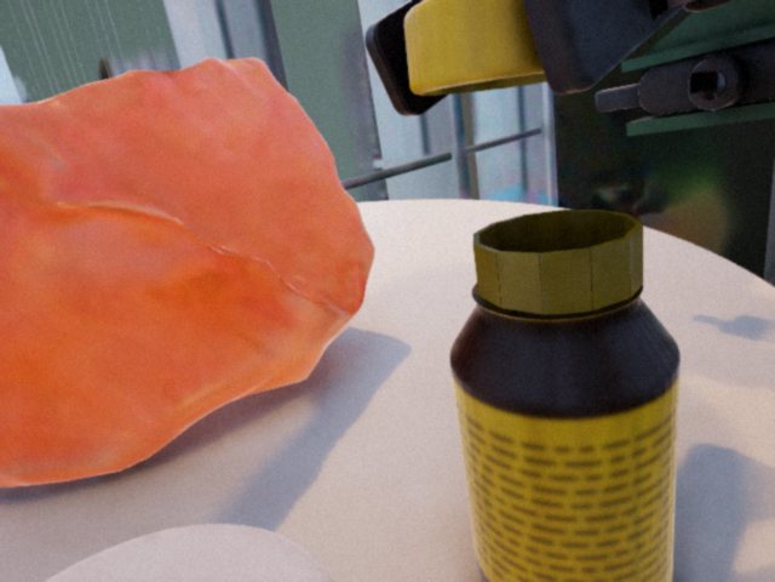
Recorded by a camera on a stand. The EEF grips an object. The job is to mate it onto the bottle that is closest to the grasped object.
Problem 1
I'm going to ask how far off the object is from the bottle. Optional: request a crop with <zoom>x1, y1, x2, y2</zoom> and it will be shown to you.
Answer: <zoom>320, 0, 700, 380</zoom>
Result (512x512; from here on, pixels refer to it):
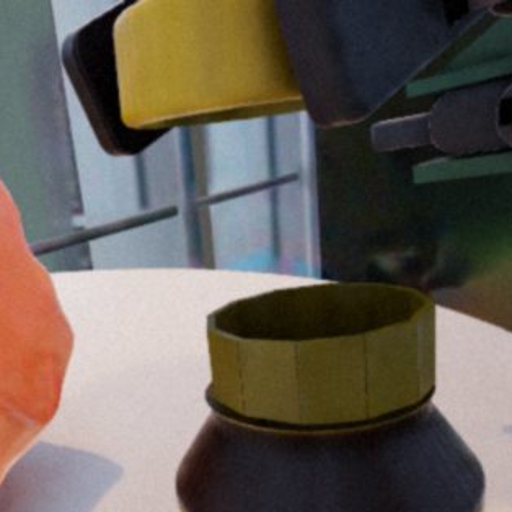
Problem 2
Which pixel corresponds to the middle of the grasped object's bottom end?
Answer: (255, 113)
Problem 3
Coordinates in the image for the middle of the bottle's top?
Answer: (313, 309)
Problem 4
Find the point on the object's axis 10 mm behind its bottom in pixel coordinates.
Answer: (251, 44)
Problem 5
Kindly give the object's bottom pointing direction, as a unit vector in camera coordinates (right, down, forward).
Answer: [0.13, 0.95, 0.28]
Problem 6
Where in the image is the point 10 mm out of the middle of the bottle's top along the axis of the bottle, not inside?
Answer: (310, 248)
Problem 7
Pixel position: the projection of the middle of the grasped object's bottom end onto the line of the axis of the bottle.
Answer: (302, 106)
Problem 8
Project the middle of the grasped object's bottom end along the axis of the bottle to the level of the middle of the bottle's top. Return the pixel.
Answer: (269, 306)
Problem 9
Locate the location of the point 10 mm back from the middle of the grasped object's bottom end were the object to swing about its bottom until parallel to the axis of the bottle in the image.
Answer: (250, 44)
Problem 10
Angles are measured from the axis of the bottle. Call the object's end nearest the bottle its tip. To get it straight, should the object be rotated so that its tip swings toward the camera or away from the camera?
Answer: Away from the camera
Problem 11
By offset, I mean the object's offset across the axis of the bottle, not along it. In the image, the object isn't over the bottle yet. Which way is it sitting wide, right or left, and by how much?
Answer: Left, 7.1 mm
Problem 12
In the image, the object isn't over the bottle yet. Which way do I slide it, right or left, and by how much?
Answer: Right, 7.1 mm
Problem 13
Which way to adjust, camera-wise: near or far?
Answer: Near.
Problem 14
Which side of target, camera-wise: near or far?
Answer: Far.
